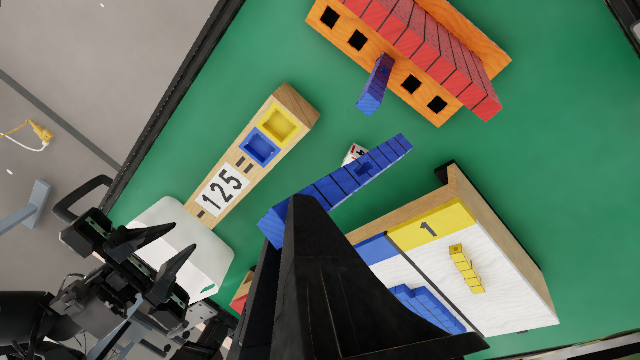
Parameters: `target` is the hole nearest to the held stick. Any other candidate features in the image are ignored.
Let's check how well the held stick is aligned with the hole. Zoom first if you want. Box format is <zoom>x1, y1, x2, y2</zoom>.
<zoom>320, 40, 480, 200</zoom>
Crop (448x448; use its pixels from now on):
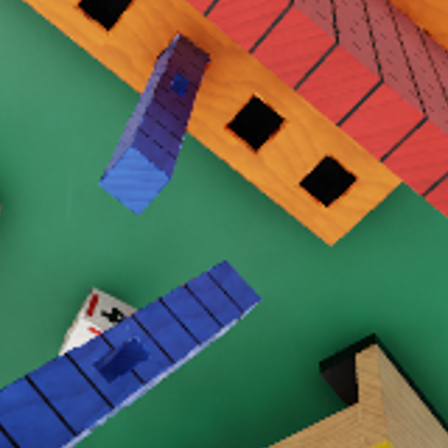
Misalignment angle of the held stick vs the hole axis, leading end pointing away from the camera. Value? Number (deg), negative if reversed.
11.8
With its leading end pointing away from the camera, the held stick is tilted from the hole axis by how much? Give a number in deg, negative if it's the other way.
11.8
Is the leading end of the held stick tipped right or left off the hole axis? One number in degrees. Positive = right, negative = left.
18.1
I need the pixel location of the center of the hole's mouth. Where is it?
(255, 124)
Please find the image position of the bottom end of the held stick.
(225, 296)
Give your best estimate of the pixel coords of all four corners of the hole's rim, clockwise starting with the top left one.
(254, 93), (287, 120), (257, 153), (224, 127)
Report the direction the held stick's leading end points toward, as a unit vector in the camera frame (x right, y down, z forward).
[0.55, -0.32, 0.77]
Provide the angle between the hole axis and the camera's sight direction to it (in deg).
18.2°
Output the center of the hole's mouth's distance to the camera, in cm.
36.5 cm
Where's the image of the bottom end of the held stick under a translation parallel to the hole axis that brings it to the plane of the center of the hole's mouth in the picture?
(249, 129)
